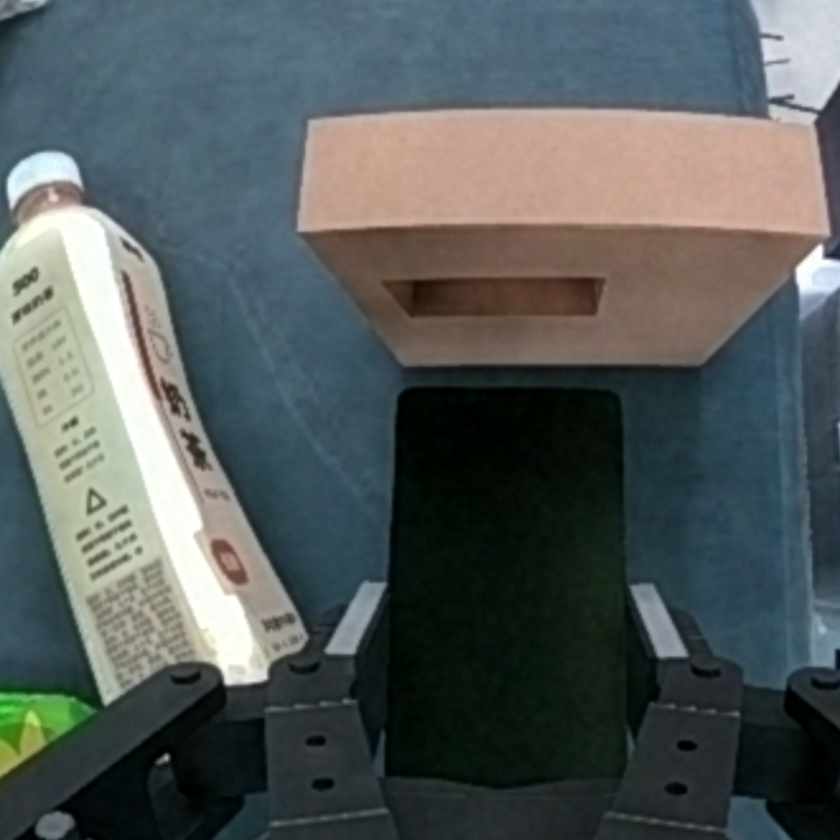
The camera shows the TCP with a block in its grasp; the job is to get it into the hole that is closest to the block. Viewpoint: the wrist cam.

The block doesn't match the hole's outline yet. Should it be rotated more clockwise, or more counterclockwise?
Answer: It should be rotated more counterclockwise.
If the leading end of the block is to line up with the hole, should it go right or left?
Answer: Left
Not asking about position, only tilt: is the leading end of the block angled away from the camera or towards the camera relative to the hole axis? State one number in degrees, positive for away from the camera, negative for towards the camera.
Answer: 12
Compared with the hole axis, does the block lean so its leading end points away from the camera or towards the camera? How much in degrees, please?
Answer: 12° away
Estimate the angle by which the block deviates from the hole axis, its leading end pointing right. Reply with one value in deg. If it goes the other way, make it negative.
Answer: 1
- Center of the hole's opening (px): x=496, y=298
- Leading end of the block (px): x=508, y=408
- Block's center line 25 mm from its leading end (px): x=507, y=514
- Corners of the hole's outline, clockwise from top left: x=380, y=279, x=607, y=277, x=596, y=316, x=403, y=317
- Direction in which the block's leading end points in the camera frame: [0.01, -0.96, 0.26]
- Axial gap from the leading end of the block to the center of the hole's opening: 27.3 mm
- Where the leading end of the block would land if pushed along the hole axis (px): x=509, y=295
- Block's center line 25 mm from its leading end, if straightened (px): x=508, y=517
